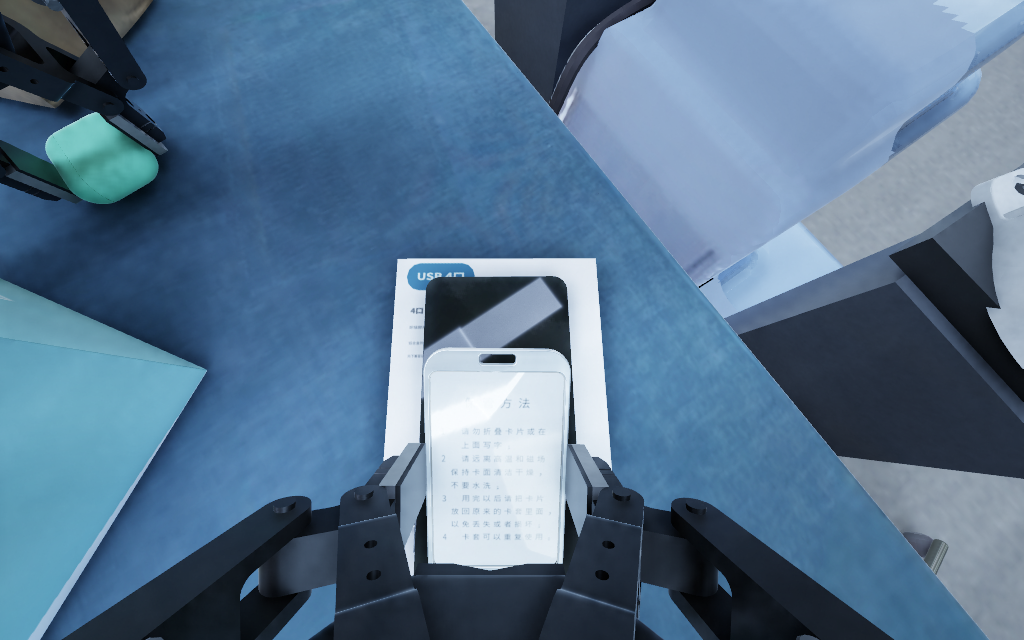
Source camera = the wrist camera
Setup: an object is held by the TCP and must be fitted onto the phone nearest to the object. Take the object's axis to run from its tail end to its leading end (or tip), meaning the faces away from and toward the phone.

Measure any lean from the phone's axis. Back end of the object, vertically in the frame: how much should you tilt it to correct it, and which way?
24°, up
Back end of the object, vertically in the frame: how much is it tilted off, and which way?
24°, down
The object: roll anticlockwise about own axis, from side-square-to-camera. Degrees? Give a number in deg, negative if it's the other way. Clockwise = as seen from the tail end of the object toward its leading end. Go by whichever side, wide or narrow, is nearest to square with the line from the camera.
2
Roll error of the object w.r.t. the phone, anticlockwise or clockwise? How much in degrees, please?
Clockwise, 1°
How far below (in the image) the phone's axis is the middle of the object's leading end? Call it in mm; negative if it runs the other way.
6.2
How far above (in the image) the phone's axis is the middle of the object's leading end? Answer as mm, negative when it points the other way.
-6.2
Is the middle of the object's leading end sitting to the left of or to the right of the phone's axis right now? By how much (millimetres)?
Left, 0.5 mm
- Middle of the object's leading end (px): (496, 462)
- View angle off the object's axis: 31°
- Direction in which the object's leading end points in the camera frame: [-0.02, -0.16, 0.99]
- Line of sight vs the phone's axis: 4°
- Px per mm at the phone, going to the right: 2.2
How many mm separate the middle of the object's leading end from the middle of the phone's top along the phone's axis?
Hard to tell from nearly end-on: roughly 16 to 35 mm. A side view would help.
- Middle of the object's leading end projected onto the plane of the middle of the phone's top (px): (497, 456)
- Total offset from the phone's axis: 6.2 mm
